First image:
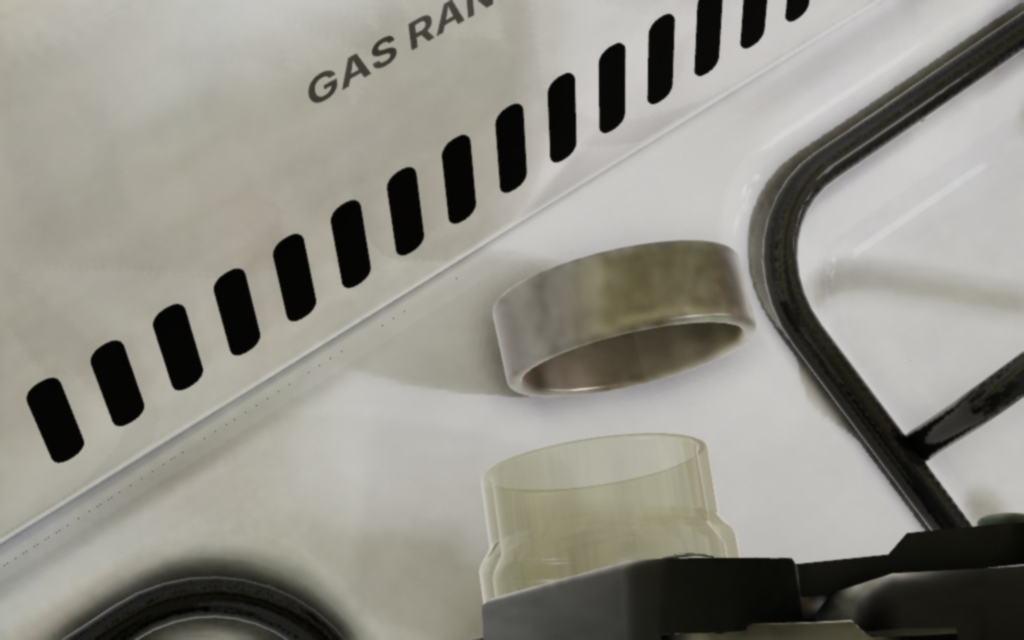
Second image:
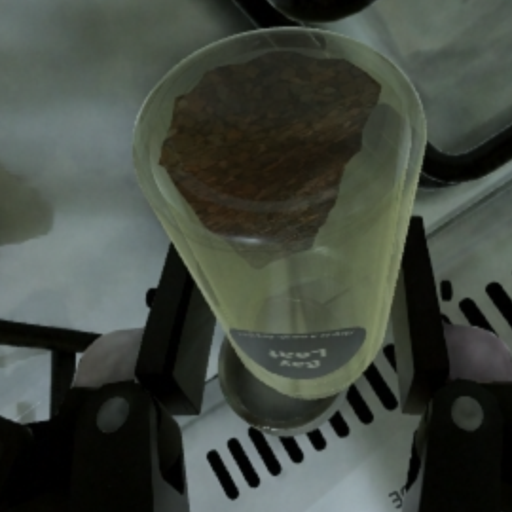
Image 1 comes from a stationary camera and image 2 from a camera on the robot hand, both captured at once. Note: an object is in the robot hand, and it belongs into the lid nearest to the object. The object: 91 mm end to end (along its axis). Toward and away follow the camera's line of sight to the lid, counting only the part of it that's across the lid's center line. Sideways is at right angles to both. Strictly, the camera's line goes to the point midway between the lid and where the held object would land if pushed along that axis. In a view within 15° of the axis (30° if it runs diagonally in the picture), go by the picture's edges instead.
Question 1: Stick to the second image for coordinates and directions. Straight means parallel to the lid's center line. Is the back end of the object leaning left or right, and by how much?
Right, 4°

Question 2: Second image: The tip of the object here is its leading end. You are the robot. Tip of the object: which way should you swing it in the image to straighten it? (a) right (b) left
a

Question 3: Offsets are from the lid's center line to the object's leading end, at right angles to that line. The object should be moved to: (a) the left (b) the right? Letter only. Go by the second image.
a
